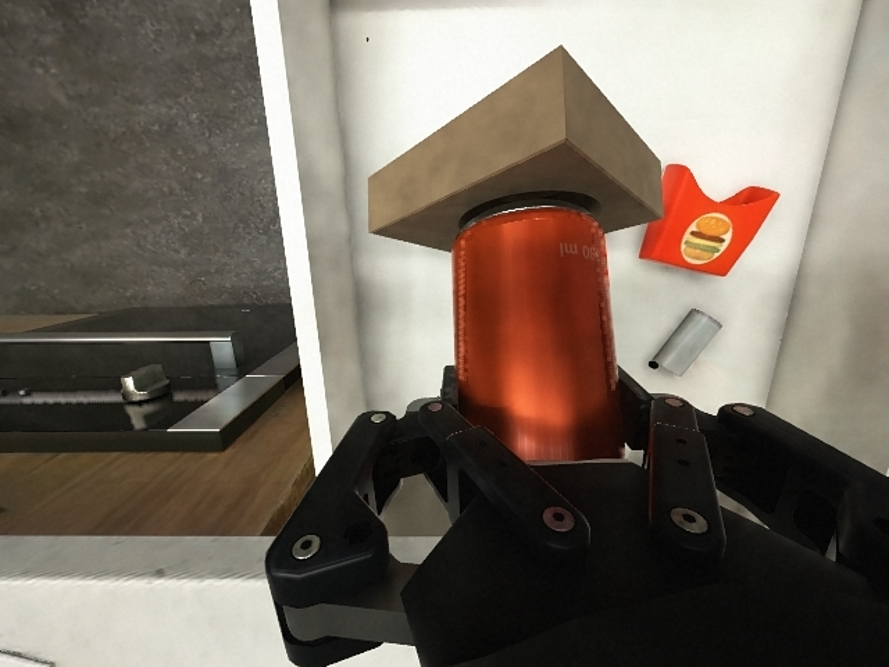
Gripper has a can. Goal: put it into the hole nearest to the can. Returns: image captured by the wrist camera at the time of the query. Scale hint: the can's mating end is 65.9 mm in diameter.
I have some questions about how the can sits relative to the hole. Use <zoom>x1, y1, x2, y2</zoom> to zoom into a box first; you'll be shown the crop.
<zoom>320, 30, 820, 530</zoom>
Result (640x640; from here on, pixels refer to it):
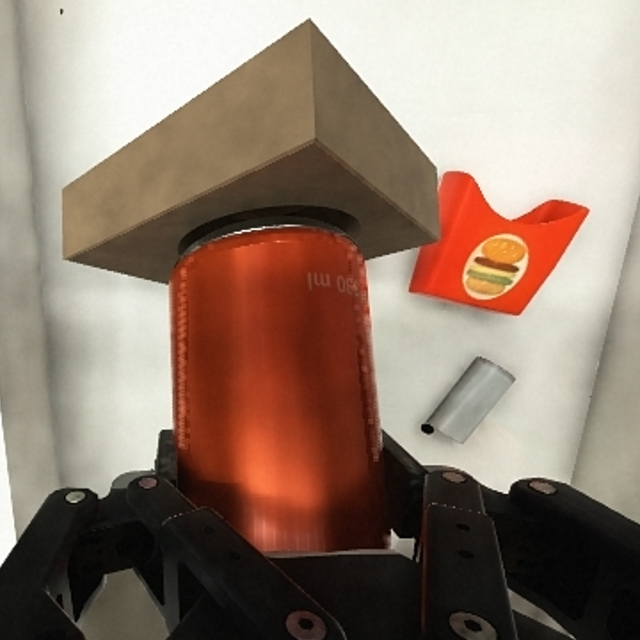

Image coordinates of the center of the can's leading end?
(260, 252)

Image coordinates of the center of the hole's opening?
(265, 244)

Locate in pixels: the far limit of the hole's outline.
(266, 270)

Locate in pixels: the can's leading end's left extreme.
(184, 262)

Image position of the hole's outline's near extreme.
(264, 207)

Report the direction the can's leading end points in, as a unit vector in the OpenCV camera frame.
[-0.03, -0.99, 0.14]

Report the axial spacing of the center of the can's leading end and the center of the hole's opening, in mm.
7

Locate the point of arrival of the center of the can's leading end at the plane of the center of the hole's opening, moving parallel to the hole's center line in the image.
(259, 233)

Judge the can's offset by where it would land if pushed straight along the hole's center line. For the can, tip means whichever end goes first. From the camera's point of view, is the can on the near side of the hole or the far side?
The near side.

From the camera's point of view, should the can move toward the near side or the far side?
Toward the far side.

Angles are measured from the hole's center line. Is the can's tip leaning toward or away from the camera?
It's leaning away from the camera.

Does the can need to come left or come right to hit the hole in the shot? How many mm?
Right, 2 mm

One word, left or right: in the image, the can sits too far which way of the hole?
left

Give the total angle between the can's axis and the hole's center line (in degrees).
5
